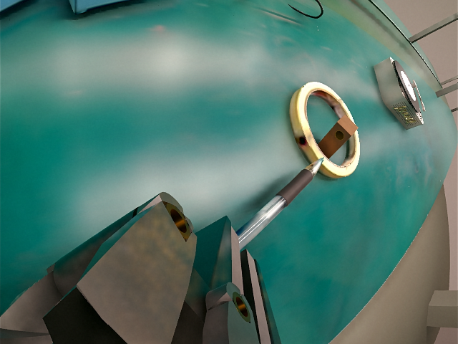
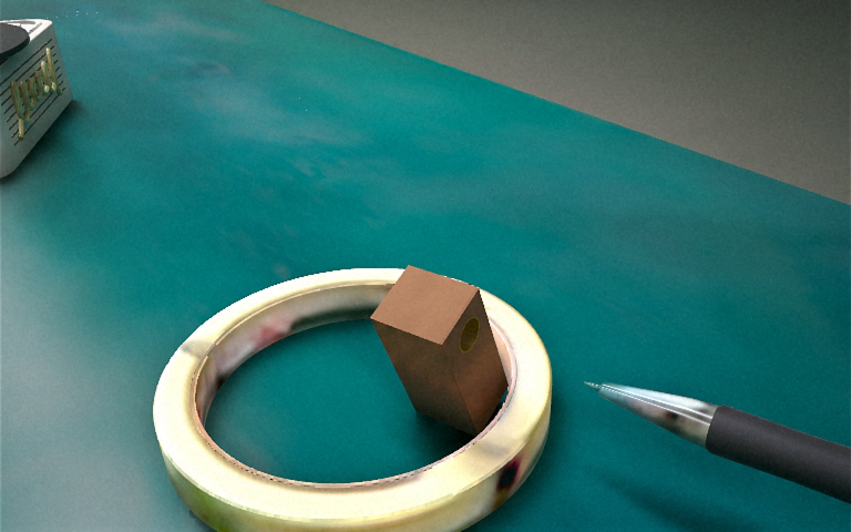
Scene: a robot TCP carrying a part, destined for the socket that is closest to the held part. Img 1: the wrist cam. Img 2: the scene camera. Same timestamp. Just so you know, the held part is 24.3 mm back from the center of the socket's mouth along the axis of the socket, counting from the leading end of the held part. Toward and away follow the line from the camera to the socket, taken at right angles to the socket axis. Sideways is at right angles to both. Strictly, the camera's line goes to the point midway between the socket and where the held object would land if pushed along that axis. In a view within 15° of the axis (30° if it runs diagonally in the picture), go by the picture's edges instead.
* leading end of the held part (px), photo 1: (323, 157)
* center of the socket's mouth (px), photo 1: (339, 135)
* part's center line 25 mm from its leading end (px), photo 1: (307, 174)
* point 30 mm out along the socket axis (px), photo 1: (323, 151)
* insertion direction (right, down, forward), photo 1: [0.71, -0.49, 0.51]
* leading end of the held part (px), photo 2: (584, 382)
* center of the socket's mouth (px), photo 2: (469, 334)
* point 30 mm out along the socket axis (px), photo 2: (601, 382)
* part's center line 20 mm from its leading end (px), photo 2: (680, 416)
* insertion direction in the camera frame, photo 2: [-0.82, -0.26, 0.50]
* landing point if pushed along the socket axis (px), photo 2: (483, 345)
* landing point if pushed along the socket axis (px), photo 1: (336, 144)

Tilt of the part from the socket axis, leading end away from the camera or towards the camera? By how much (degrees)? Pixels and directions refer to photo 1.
away, 1 degree

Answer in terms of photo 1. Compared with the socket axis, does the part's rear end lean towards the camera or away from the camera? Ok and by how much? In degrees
towards, 1 degree

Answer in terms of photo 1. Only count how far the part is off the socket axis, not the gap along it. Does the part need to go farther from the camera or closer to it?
Closer to the camera, by 8.2 mm.

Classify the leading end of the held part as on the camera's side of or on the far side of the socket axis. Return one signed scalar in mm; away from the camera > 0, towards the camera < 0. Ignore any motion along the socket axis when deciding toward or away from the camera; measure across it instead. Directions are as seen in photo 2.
+8.7
